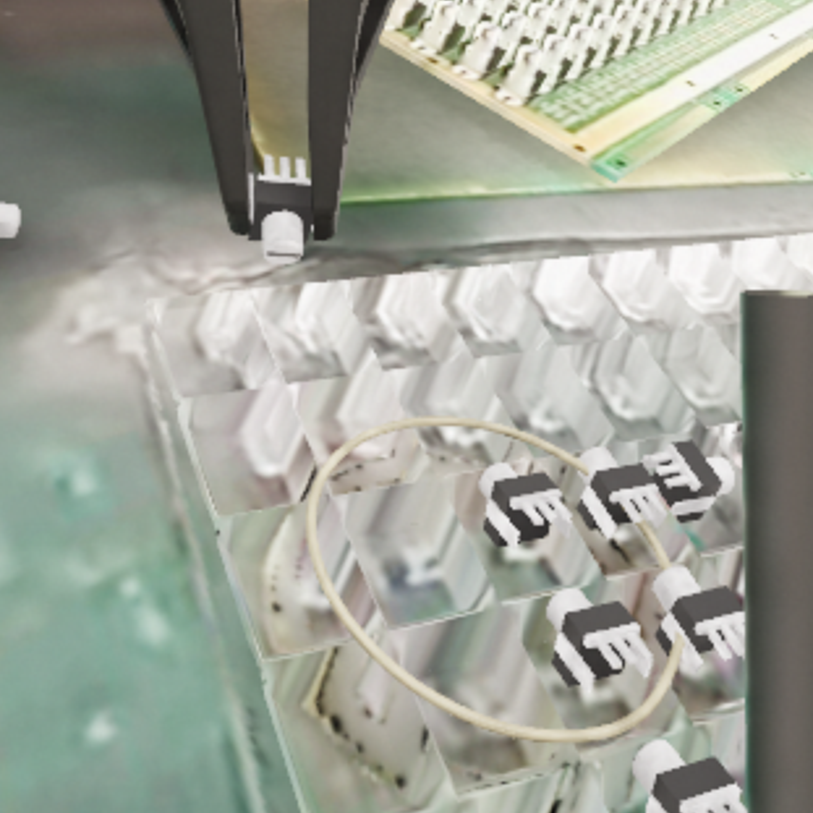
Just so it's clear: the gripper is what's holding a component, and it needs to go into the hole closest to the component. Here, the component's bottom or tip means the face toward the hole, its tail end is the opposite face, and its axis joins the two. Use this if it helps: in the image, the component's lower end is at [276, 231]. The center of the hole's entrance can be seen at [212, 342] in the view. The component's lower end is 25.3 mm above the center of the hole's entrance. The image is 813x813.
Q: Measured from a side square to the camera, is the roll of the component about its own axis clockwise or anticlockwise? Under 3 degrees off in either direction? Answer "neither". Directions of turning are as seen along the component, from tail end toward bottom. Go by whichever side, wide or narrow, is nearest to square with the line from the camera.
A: Anticlockwise

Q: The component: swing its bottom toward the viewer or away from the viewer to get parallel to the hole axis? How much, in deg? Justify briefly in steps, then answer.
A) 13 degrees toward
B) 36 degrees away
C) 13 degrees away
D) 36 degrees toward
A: Bottom at [276, 231]
10 mm back along its center line: [287, 191]
If it were straight, that would be at [288, 182]
The difference has a component of 8.0 px toward the viewer
At about 3.61 px/mm, that's 8.0 / 3.61 = 2.2 mm
Its tail end leans asin(2.2 / 10) = 13° that way, so its bottom points away from the viewer
So: A

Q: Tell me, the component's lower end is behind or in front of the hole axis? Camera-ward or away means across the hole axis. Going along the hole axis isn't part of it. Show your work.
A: Bottom at [276, 231], hole at [212, 342]
Gap along the axis ≈ 25.3 mm
Pushed straight in, it lands at [249, 343]
Its miss has a component of 7.1 px away from the viewer
Scale that way ≈ 3.95 px/mm
Offset = 7.1 / 3.95 = 1.8 mm
So: Behind

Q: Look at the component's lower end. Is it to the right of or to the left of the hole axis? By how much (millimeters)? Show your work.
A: Bottom at [276, 231], hole at [212, 342]
Gap along the axis ≈ 25.3 mm
Pushed straight in, it lands at [249, 343]
Its miss has a component of 35.3 px to the right
Scale that way ≈ 5.74 px/mm
Offset = 35.3 / 5.74 = 6.1 mm
So: Right, 6.1 mm

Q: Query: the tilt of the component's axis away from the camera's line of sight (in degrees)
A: 40 degrees
